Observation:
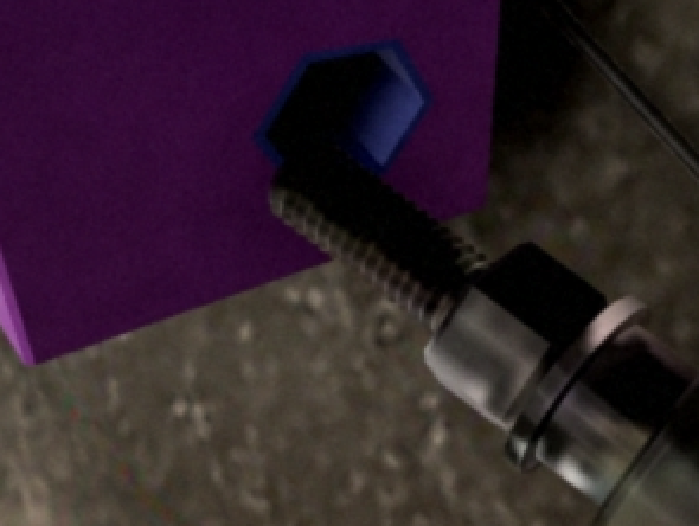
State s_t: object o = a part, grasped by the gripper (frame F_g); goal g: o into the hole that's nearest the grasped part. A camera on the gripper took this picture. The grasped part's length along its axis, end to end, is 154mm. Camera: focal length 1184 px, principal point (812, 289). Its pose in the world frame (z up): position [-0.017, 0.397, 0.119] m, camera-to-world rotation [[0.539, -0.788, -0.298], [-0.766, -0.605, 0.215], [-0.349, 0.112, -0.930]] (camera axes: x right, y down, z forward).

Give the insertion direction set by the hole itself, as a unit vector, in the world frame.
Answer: [0.00, 0.98, -0.22]
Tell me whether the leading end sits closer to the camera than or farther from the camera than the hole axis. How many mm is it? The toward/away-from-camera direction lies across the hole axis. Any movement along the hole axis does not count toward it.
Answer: closer, 5 mm
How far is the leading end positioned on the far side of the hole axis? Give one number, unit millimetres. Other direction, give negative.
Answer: -5
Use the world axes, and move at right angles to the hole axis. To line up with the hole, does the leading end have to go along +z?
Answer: no
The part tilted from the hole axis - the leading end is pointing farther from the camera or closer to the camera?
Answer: closer
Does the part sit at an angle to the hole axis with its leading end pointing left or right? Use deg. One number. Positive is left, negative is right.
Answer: 11.1
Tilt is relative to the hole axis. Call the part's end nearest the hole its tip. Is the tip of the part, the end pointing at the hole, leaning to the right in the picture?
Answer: No
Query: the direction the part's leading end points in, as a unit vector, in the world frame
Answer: [0.00, 0.99, 0.14]
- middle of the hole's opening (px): (348, 117)
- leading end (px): (297, 173)
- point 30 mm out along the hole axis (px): (541, 328)
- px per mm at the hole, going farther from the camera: 8.4
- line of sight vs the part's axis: 63.2°
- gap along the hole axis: 7 mm
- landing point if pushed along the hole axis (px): (258, 128)
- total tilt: 20.5°
